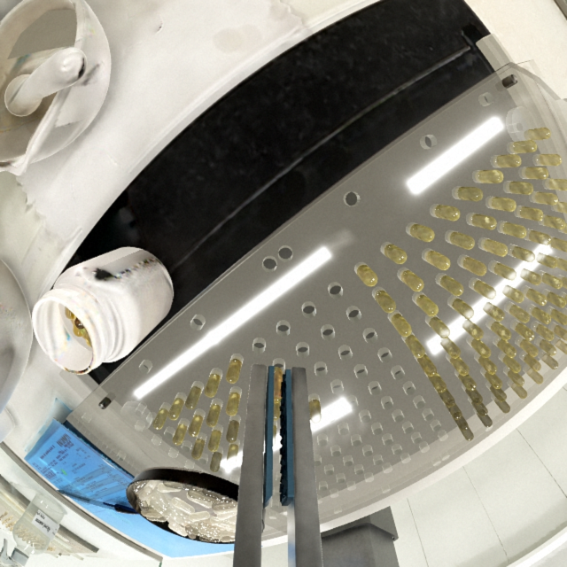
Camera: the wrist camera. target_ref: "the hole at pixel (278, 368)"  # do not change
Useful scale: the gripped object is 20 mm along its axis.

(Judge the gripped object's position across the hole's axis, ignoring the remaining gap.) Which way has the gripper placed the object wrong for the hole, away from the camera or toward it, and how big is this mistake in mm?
Toward the camera, 5.8 mm.
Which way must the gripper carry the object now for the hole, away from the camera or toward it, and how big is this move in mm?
Away from the camera, 5.8 mm.
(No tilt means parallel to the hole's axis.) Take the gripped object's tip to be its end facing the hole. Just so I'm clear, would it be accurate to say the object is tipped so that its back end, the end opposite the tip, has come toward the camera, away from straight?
No
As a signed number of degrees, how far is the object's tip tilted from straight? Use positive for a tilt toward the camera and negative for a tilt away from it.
+14°
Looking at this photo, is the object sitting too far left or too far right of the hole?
It's sitting too far left.
